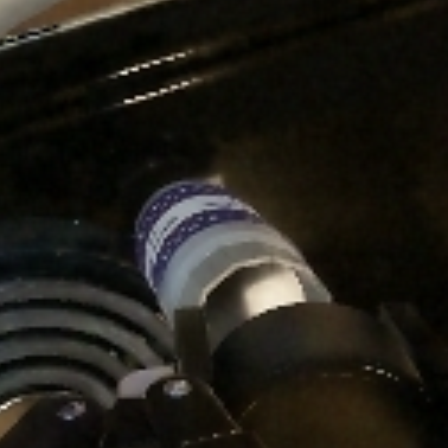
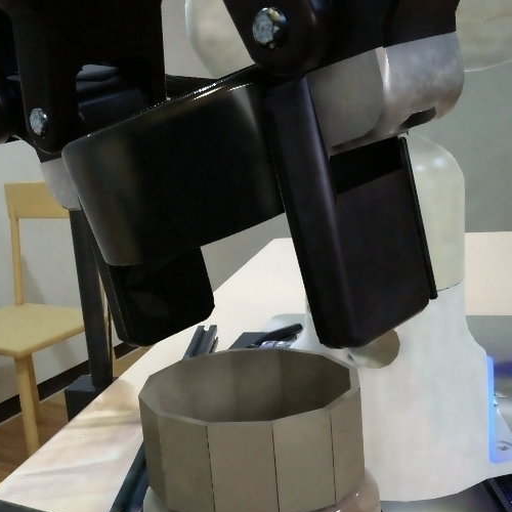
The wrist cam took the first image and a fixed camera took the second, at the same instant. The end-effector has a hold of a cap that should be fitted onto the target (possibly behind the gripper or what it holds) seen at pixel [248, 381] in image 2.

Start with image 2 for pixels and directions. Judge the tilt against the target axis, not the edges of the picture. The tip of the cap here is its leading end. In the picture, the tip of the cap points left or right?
right
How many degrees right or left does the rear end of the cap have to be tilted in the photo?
14° right.
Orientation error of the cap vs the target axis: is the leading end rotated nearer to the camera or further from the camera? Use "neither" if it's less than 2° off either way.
Further
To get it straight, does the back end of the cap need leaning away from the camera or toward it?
Away from the camera
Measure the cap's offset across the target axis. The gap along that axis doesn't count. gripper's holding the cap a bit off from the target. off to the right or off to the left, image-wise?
to the left
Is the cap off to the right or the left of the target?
It's off to the left.
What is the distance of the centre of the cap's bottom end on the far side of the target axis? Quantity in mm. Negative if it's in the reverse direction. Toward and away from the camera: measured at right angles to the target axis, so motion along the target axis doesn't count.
-1.6
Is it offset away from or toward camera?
Toward
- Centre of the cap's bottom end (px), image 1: (304, 385)
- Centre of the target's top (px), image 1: (263, 328)
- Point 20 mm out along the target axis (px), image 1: (287, 359)
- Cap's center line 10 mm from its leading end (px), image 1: (313, 415)
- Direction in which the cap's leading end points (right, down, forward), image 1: [-0.04, -0.47, 0.88]
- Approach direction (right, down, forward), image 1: [-0.18, -0.27, 0.95]
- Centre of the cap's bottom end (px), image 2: (227, 214)
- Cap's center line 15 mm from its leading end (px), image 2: (197, 129)
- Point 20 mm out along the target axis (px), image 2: (238, 272)
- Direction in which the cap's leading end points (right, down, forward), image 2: [0.36, 0.90, 0.24]
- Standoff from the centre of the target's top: 30.5 mm
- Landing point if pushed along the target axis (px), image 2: (242, 385)
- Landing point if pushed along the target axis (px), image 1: (264, 335)
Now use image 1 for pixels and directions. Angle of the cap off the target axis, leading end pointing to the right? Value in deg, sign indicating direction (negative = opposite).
8
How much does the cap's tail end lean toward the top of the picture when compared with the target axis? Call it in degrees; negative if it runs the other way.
-12
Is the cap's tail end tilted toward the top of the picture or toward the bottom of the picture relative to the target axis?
Down
